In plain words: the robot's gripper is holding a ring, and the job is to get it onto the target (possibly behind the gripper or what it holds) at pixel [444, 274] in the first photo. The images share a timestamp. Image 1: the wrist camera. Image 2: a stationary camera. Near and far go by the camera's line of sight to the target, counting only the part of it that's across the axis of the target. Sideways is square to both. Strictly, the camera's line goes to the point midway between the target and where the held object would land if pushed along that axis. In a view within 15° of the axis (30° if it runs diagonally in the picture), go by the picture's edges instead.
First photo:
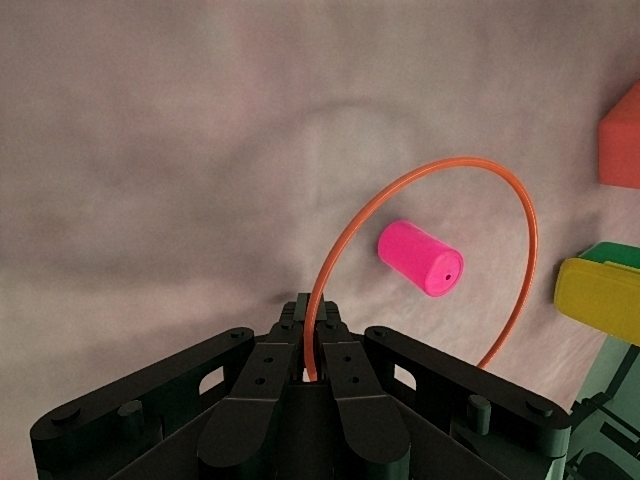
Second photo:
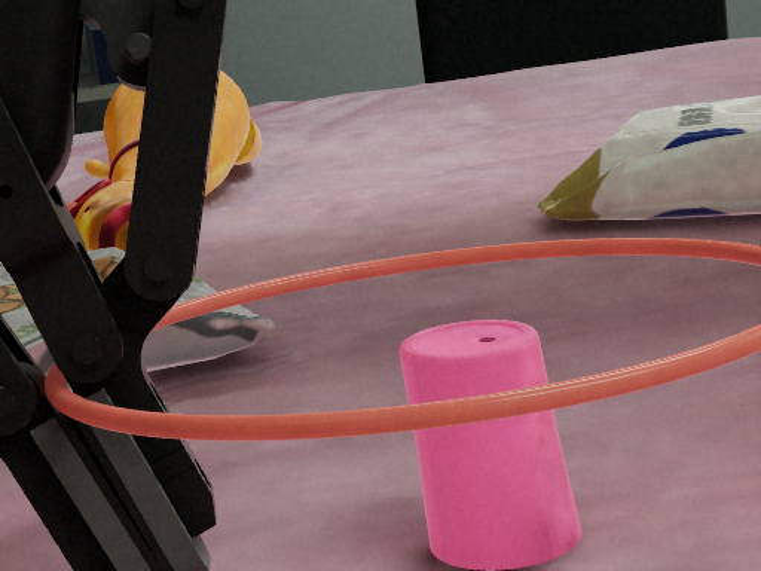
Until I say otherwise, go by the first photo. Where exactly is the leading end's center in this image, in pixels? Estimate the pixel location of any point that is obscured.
(436, 304)

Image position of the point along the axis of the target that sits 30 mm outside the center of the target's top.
(499, 306)

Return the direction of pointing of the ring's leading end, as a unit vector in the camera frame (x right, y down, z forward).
[-0.39, -0.29, 0.87]

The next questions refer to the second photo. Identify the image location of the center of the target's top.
(468, 338)

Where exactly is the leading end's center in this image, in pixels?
(433, 330)

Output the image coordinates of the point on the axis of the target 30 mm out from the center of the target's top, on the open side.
(451, 189)

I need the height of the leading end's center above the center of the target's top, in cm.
0.6

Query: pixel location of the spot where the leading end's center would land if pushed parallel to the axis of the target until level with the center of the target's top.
(437, 361)

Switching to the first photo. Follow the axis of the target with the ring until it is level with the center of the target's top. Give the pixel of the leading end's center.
(427, 298)

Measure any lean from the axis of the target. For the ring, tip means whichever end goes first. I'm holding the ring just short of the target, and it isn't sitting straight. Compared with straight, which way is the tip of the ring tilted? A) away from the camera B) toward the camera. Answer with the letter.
A

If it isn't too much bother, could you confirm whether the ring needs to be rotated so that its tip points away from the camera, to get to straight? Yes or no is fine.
No

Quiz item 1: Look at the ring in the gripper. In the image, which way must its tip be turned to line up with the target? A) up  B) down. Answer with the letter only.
A

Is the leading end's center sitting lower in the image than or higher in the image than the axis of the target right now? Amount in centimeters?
1.5 cm lower

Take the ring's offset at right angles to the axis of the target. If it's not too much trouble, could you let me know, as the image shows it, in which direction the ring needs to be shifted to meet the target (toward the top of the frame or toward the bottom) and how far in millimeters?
Toward the top of the frame, 15 mm
